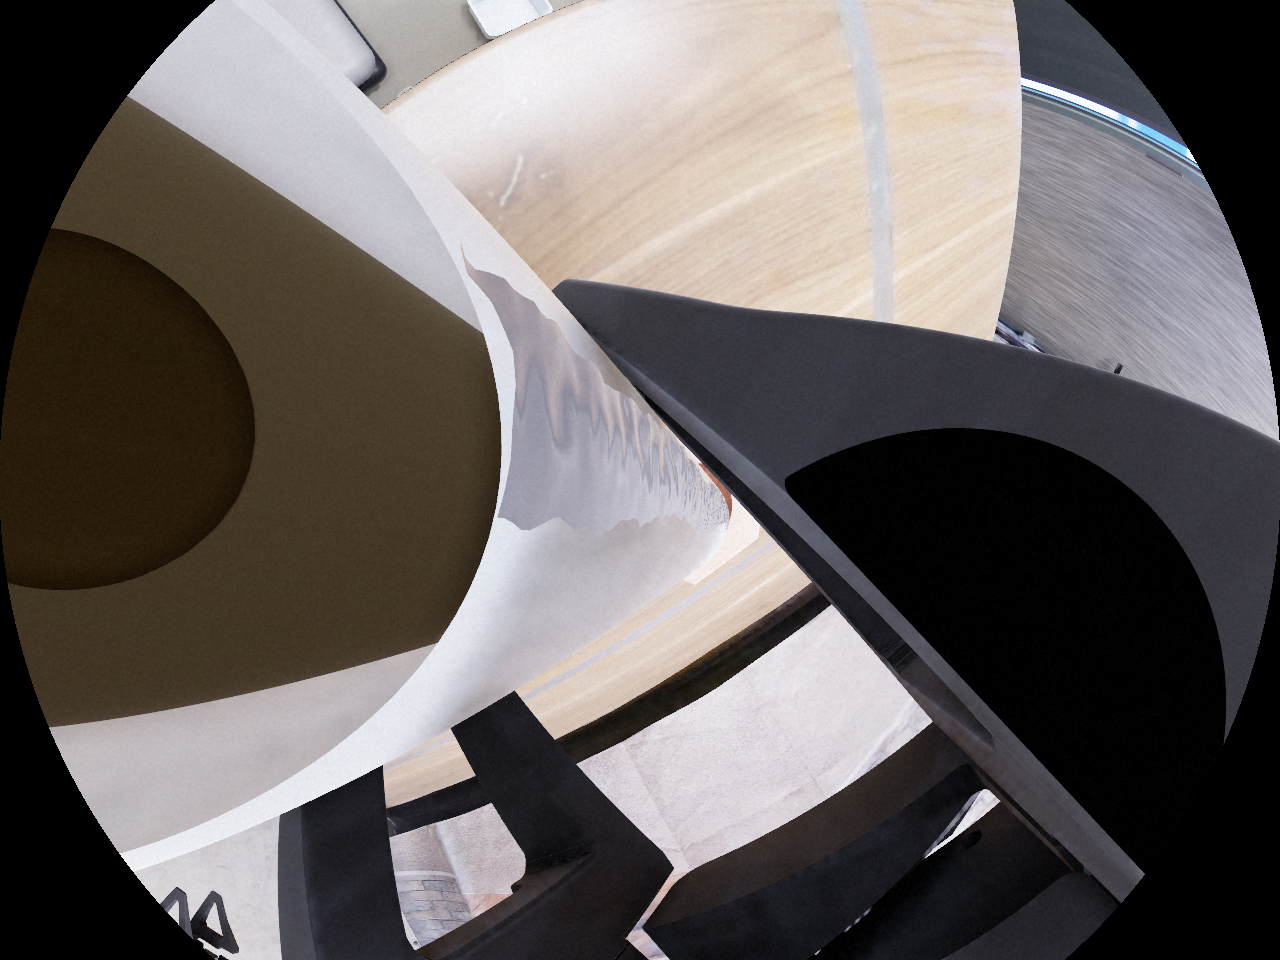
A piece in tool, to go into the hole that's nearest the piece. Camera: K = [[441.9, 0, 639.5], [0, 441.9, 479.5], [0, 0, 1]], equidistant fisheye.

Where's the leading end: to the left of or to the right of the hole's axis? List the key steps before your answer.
Leading end at (676, 520), hole at (684, 507)
Gap along the axis ≈ 28.2 mm
Pushed straight in, it lands at (687, 515)
Its miss has a component of 3.5 px to the right
Scale that way ≈ 1.95 px/mm
Offset = 3.5 / 1.95 = 1.8 mm
=> Right
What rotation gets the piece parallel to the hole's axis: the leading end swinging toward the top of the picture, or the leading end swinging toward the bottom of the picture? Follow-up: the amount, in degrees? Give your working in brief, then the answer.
Leading end at (676, 520)
50 mm back along its center line: (651, 516)
If it were straight, that would be at (646, 532)
The difference has a component of 16.1 px toward the top of the picture
At about 3.01 px/mm, that's 16.1 / 3.01 = 5.3 mm
Its back end leans asin(5.3 / 50) = 6° that way, so its leading end points toward the bottom of the picture
=> Up, 6°
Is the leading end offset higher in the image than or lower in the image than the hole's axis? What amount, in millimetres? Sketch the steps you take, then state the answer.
Leading end at (676, 520), hole at (684, 507)
Gap along the axis ≈ 28.2 mm
Pushed straight in, it lands at (687, 515)
Its miss has a component of 8.1 px toward the bottom of the picture
Scale that way ≈ 1.98 px/mm
Offset = 8.1 / 1.98 = 4.1 mm
=> Lower, 4.1 mm
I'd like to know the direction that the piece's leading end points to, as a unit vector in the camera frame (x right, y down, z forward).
[0.25, 0.11, 0.96]
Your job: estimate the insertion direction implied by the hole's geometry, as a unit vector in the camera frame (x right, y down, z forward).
[0.28, 0.00, 0.96]
